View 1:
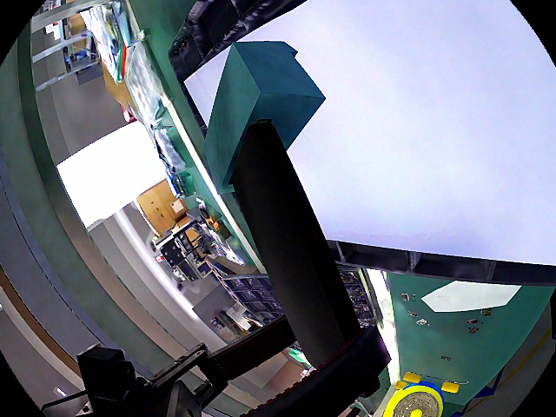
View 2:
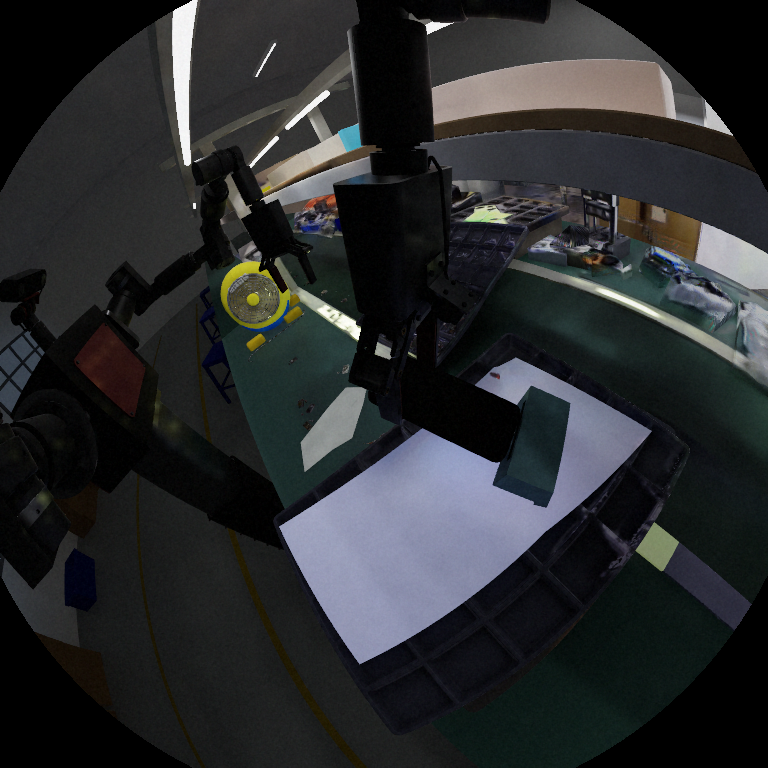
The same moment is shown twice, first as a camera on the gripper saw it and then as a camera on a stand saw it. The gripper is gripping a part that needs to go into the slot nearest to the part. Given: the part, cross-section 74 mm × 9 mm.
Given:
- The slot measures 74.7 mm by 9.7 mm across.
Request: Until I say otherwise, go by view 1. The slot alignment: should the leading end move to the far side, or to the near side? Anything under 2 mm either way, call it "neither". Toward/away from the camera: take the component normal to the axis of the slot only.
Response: Far side
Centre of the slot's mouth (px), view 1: [245, 157]
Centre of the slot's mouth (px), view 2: [517, 429]
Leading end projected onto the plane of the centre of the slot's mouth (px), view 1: [242, 147]
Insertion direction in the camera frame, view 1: [-0.37, -0.90, 0.24]
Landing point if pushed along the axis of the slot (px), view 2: [516, 436]

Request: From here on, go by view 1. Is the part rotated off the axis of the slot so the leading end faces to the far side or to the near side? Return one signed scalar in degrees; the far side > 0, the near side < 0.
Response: -5
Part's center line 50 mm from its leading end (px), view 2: [470, 414]

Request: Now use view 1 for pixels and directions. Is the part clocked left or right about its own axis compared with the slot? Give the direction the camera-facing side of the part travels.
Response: Left

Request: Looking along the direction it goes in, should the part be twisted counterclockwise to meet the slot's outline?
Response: No.
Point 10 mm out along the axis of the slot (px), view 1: [250, 169]
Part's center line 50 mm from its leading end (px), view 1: [274, 228]
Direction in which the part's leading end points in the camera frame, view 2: [0.86, 0.40, -0.32]
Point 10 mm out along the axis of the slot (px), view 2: [509, 425]
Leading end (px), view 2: [513, 434]
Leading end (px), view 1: [244, 153]
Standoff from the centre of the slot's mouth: 4 mm

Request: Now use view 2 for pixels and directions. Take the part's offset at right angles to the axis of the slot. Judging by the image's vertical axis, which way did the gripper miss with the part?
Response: Down
